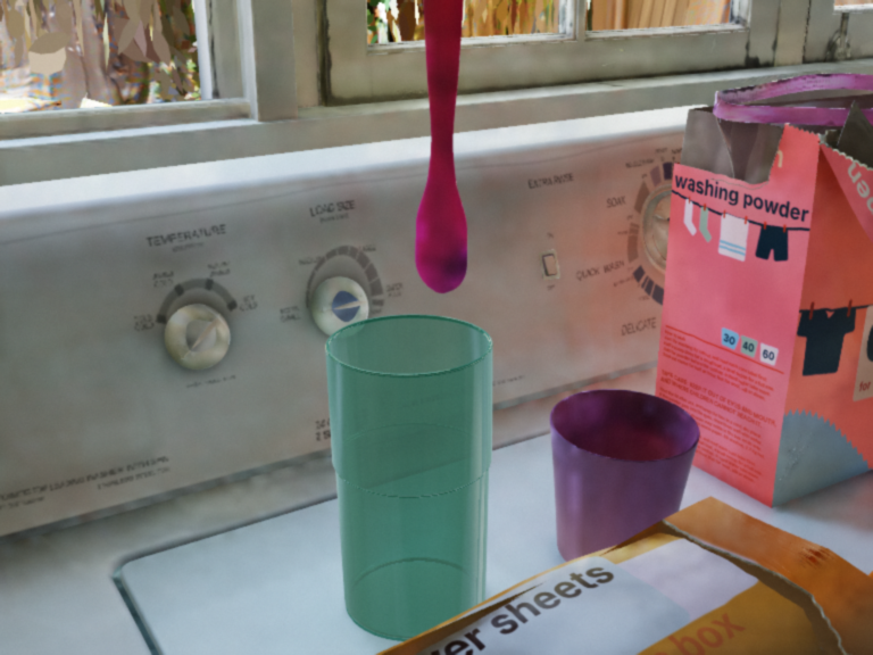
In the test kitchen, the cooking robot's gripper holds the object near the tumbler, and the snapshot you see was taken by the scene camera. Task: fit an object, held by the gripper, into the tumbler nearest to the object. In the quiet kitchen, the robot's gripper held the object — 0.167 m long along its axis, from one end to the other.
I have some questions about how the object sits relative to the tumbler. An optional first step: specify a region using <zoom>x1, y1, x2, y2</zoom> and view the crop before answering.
<zoom>220, 0, 640, 420</zoom>
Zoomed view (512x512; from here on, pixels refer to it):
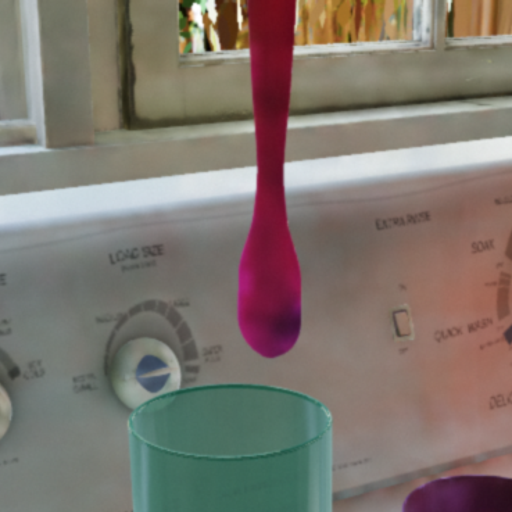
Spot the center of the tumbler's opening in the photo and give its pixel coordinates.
(230, 418)
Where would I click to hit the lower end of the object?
(268, 356)
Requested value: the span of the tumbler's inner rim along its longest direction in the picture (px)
194 px
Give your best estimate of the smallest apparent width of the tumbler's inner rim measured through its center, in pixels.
69 px
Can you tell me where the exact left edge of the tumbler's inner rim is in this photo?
(133, 420)
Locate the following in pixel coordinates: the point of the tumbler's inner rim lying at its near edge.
(229, 456)
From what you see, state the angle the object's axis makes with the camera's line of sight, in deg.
71.6°
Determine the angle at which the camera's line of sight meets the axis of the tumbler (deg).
69.0°
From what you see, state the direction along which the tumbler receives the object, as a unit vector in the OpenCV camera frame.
[0.01, 0.94, 0.34]
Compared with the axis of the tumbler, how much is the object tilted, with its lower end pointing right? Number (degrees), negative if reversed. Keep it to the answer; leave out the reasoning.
-0.6
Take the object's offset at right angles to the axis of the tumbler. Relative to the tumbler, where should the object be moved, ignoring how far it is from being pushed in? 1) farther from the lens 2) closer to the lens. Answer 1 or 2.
2
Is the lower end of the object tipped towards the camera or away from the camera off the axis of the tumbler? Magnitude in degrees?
Away, 0.2°
